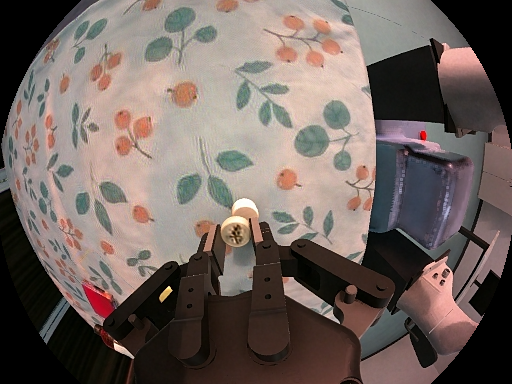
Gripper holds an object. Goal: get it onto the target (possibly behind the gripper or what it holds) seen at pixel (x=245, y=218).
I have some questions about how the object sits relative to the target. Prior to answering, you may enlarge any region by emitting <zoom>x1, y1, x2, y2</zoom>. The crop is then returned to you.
<zoom>170, 180, 270, 280</zoom>
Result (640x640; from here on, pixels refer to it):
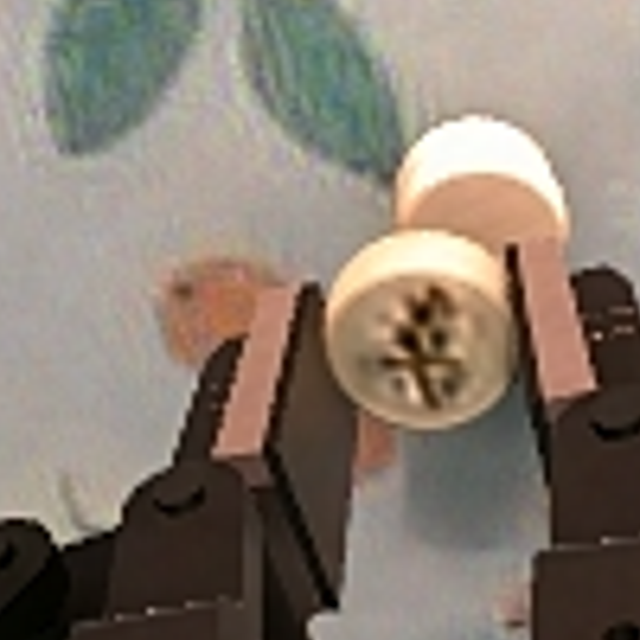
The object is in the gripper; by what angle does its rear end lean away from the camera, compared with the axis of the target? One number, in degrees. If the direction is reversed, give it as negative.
-2
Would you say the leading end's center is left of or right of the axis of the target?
Left
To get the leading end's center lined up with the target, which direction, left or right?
Right
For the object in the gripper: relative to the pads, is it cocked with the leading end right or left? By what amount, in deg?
Right, 1°
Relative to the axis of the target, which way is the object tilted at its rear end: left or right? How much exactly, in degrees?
0°
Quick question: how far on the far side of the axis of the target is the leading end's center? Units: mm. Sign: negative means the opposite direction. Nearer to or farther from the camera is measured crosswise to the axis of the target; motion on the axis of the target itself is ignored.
1.3
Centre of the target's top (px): (481, 244)
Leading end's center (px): (425, 312)
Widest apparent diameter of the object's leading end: 189 px
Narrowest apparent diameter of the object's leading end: 164 px
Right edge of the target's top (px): (567, 242)
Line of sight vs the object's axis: 29°
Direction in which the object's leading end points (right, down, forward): [-0.08, -0.29, 0.95]
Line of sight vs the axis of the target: 27°
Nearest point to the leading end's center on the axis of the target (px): (485, 302)
